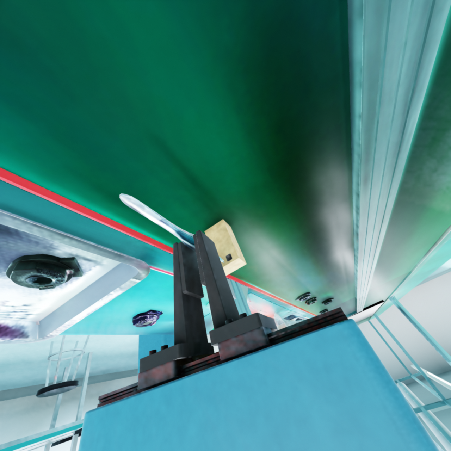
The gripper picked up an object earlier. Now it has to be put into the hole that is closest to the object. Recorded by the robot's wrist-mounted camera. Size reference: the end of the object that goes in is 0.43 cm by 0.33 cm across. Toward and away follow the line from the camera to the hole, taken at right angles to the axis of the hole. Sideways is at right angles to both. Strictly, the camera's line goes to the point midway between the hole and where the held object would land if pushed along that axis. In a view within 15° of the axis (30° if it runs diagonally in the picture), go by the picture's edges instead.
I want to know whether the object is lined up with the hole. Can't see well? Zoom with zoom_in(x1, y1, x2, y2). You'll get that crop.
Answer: zoom_in(160, 210, 260, 310)
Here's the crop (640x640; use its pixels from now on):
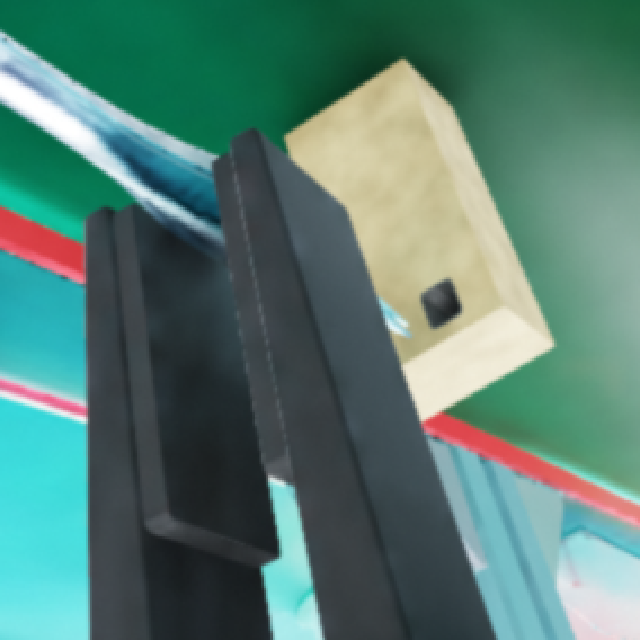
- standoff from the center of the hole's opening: 2 mm
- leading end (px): (408, 330)
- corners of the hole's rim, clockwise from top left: (420, 295), (449, 278), (462, 311), (432, 329)
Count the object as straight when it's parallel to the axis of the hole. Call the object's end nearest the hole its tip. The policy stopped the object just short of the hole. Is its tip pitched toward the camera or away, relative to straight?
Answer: Its tip is pitched away from the camera.
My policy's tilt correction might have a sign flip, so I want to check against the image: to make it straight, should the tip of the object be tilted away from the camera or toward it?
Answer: The tip should be tilted toward the camera.
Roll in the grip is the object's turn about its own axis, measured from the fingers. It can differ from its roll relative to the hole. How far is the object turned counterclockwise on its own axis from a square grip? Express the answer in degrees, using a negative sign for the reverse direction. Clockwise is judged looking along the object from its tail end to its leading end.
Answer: 1
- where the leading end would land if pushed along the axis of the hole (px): (413, 333)
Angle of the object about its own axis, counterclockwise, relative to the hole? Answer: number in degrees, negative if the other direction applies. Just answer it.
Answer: -2
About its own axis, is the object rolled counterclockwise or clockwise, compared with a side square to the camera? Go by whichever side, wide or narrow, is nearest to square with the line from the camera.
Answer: clockwise
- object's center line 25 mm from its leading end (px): (339, 285)
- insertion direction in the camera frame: [0.49, 0.47, 0.73]
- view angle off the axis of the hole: 36°
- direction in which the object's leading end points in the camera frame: [0.42, 0.44, 0.80]
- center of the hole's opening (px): (441, 303)
